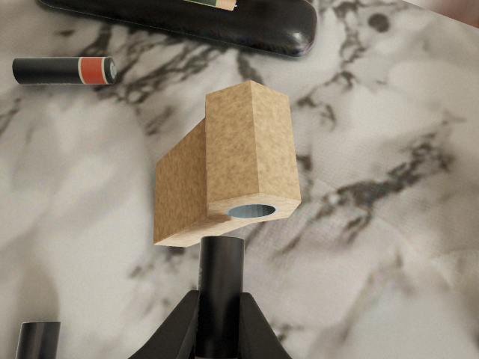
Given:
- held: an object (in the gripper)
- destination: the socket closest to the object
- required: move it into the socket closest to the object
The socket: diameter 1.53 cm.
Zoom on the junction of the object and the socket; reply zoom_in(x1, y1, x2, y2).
zoom_in(120, 149, 330, 359)
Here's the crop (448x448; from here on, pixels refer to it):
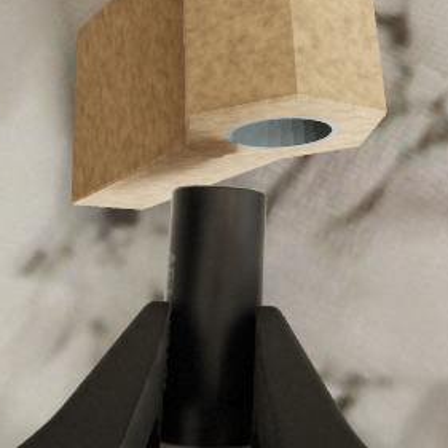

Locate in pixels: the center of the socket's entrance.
(281, 133)

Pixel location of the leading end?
(219, 190)

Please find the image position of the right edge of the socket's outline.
(332, 131)

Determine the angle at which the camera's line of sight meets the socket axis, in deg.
73.8°

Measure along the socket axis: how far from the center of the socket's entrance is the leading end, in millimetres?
8 mm

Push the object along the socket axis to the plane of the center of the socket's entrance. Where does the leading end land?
(217, 140)

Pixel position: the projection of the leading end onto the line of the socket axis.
(284, 184)

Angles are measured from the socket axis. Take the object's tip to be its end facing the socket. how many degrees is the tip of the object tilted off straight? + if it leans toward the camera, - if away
+5.1°

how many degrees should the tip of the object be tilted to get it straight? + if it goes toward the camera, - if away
-5.1°
